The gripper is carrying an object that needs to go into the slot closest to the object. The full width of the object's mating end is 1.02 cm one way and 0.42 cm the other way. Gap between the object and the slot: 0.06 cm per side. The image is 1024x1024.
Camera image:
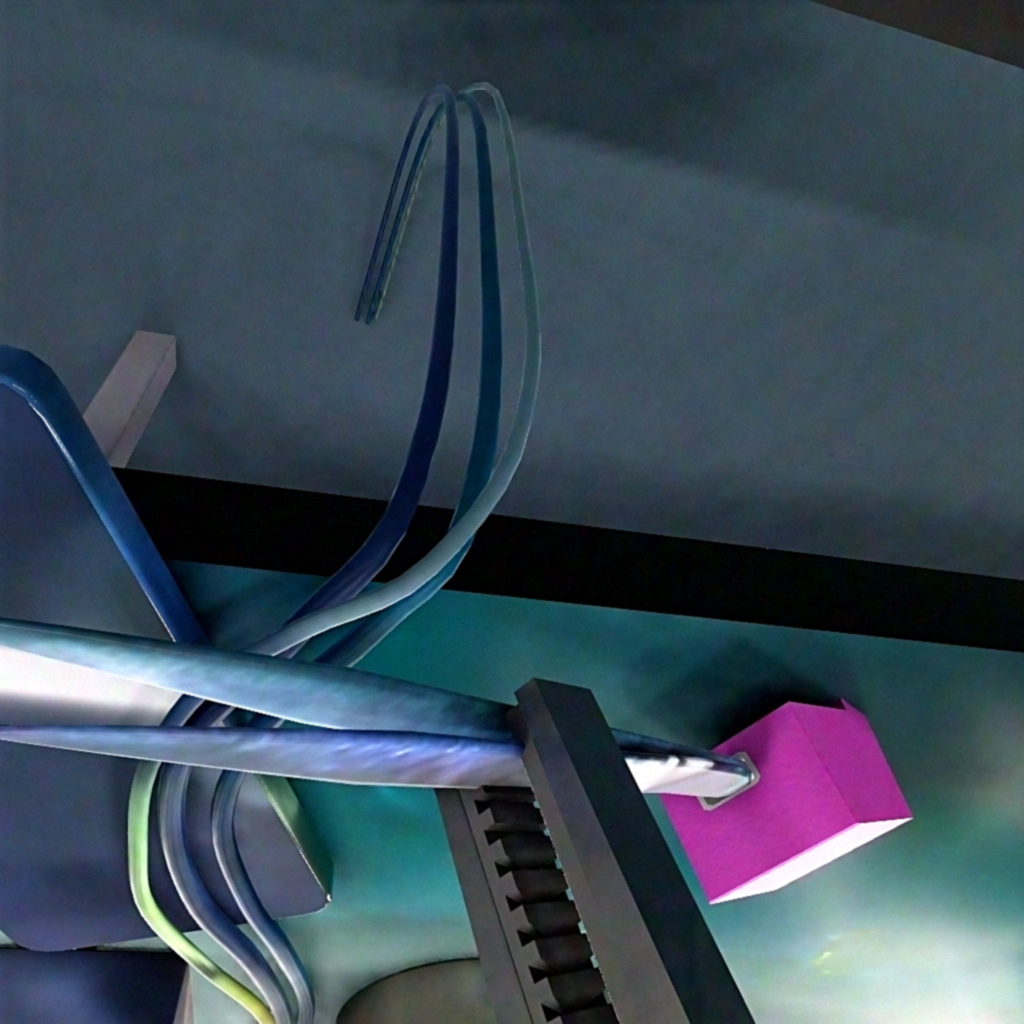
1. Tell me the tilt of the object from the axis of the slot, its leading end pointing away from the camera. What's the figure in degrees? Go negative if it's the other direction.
-0.6

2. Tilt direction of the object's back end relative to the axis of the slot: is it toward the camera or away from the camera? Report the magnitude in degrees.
0.6° away

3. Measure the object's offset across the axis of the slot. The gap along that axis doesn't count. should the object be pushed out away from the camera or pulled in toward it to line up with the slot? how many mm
pushed out away from the camera, 4.3 mm

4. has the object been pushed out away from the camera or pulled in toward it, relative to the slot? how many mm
pulled in toward the camera, 4.3 mm

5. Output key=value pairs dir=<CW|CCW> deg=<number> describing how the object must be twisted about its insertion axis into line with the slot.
dir=CW deg=2.5

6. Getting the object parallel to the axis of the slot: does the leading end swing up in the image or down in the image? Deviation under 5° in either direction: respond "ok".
ok

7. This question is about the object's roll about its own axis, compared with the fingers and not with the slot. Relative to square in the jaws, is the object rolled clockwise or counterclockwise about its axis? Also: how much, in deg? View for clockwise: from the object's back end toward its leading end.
1.6° counterclockwise

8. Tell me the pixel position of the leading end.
[736, 780]

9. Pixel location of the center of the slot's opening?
[724, 781]

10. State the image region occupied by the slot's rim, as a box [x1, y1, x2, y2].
[695, 753, 755, 808]

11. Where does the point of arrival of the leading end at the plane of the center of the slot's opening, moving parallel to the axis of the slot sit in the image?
[746, 780]

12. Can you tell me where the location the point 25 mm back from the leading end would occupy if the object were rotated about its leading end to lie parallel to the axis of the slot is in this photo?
[665, 781]
